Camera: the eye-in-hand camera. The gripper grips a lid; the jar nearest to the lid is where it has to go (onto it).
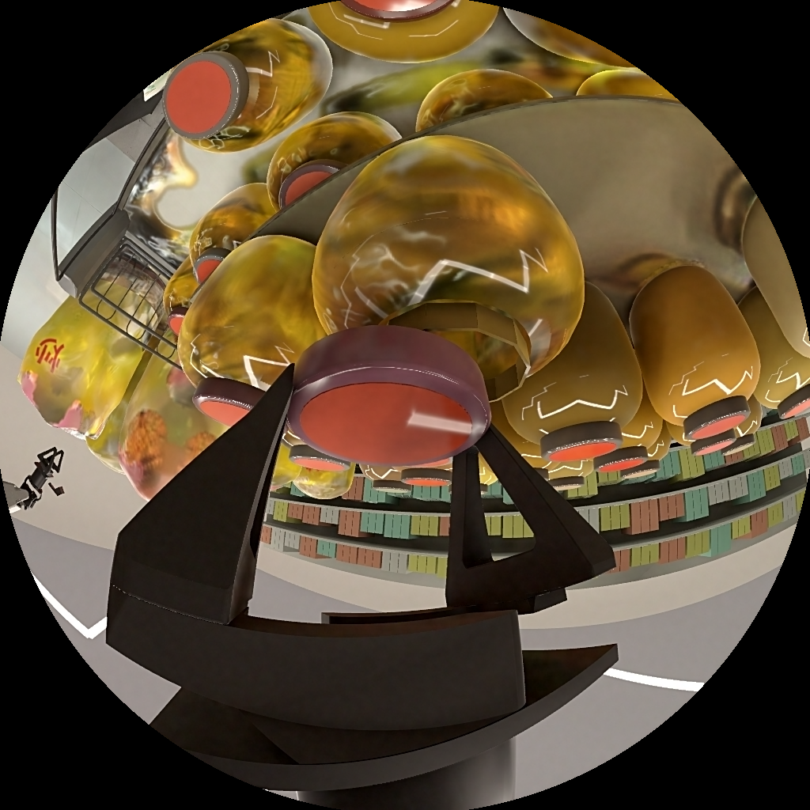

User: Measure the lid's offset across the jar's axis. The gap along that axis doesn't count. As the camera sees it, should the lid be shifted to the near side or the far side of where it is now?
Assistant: the far side
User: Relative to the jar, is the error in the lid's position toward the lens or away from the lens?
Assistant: Toward the lens
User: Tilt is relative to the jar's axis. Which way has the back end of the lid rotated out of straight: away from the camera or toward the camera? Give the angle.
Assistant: Toward the camera, 8°
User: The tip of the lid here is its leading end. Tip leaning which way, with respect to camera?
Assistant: Away from the camera.
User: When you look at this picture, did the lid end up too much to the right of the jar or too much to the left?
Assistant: left
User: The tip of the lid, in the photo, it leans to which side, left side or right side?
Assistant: left
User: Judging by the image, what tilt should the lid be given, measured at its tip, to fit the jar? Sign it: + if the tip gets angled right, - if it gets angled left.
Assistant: 4°
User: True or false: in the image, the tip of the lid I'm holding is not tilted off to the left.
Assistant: False
